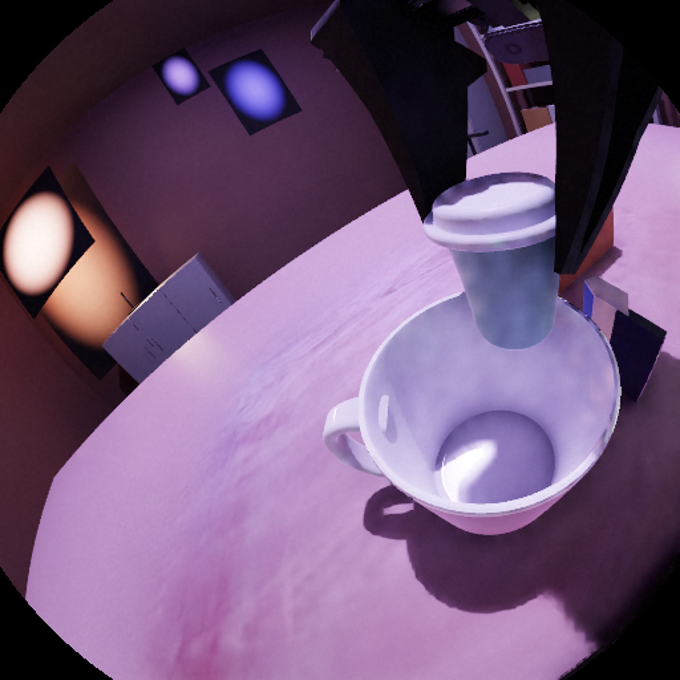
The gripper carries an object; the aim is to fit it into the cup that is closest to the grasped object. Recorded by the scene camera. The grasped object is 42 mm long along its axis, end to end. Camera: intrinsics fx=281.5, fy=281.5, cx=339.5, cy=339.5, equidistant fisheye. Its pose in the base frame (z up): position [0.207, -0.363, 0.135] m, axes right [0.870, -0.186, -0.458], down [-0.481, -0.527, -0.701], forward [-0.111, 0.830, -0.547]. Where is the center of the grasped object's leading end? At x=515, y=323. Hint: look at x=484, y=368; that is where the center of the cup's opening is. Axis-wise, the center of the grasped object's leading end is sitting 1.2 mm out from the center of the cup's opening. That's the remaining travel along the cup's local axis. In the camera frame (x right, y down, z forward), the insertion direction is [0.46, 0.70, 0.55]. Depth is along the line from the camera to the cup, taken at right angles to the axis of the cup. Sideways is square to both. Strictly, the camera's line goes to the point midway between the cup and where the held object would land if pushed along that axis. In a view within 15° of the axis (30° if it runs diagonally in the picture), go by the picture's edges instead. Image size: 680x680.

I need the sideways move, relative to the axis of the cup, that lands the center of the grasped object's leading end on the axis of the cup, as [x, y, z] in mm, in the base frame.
[-17.5, -7.0, 0.0]

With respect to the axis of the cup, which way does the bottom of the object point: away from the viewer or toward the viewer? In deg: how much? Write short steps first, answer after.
Bottom at x=515, y=323
30 mm back along its center line: x=502, y=232
If it were straight, that would be at x=502, y=232
The difference has a component of 0.2 px away from the viewer
At about 1.74 px/mm, that's 0.2 / 1.74 = 0.1 mm
Its tail end leans asin(0.1 / 30) = 0° that way
So: 0°

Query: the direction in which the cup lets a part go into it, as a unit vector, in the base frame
[0.00, 0.00, -1.00]

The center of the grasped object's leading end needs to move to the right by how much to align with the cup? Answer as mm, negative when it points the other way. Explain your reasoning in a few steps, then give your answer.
Bottom at x=515, y=323, cup at x=484, y=368
Gap along the axis ≈ 1.2 mm
Pushed straight in, it lands at x=516, y=325
Its miss has a component of 36.2 px to the right
Scale that way ≈ 3.27 px/mm
Offset = 36.2 / 3.27 = 11.1 mm
So: -11.1

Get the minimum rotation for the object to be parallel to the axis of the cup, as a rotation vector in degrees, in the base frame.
[0, 0, 0]

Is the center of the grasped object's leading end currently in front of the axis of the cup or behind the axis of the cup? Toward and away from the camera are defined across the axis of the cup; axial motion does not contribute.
behind

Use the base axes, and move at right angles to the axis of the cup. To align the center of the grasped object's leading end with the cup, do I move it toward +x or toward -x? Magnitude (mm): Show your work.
Move to the right ≈ -11.1 mm, along [0.85, -0.53, 0.00]
Move away from the viewer ≈ -15.3 mm, along [0.53, 0.85, 0.00]
x: -11.1 × 0.85 + -15.3 × 0.53 = -17.5 mm
So: -x, 17.5 mm
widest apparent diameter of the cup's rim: 253 px
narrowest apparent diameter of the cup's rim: 212 px
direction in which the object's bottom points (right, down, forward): [0.45, 0.70, 0.55]
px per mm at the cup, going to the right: 3.5
